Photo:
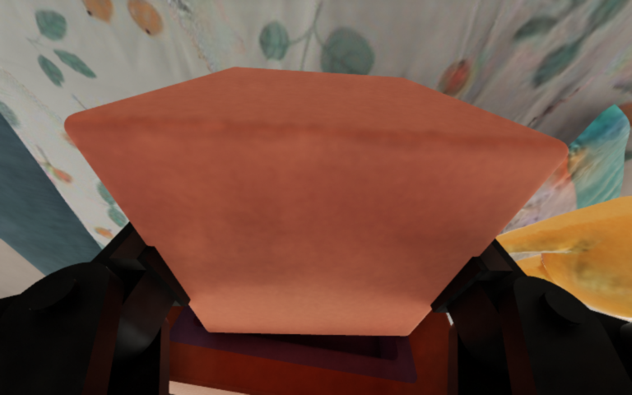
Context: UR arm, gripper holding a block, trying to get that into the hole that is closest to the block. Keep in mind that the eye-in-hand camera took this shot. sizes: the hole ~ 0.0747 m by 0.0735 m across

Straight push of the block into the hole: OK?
Not yet. Tilt the block's back end 5.0 deg right, pivoting on its leading end. Roll it 6.0 deg clockwise, as seen from its back end. Then push it straight in.

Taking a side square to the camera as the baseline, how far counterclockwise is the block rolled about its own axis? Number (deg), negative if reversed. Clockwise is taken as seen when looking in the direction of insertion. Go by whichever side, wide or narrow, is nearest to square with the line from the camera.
2.1

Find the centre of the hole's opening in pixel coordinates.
(308, 256)

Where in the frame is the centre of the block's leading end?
(311, 252)

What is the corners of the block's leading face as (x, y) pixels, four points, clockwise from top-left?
(255, 204), (368, 208), (409, 337), (206, 333)

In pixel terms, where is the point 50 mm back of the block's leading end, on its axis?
(317, 159)

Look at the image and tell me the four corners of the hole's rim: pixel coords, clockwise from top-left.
(259, 198), (373, 218), (399, 362), (189, 325)

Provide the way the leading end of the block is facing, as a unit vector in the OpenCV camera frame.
[-0.05, 0.79, 0.61]

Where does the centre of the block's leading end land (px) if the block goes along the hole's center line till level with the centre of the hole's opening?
(310, 256)
